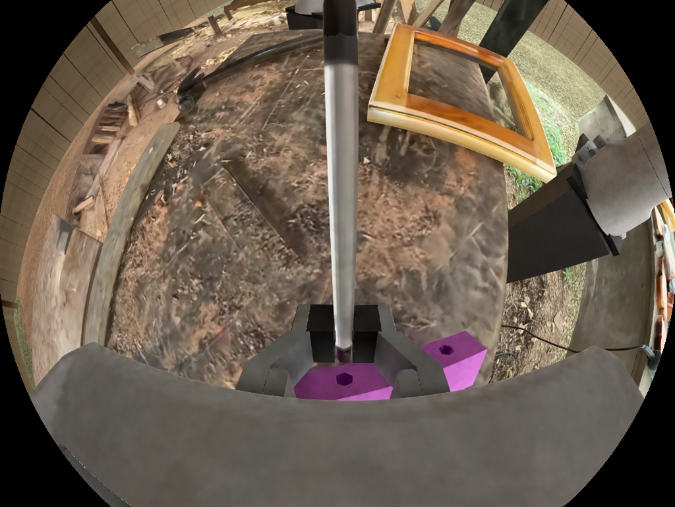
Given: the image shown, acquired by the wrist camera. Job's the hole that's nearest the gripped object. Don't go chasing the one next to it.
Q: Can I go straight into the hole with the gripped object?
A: Not yet. Swing the gripped object's rear end 17° away from the camera, pivoting on its leading end. Then push it straight in.

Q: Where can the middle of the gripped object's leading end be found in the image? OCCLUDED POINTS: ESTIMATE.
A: (343, 357)

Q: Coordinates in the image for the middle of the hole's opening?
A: (344, 379)

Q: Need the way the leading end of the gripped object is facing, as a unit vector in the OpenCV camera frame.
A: [0.02, 0.81, 0.58]

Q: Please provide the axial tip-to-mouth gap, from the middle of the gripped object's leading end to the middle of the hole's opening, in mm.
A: 16.1

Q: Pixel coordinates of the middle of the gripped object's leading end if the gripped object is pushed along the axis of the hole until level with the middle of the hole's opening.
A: (344, 378)

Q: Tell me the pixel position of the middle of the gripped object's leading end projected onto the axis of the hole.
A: (343, 358)
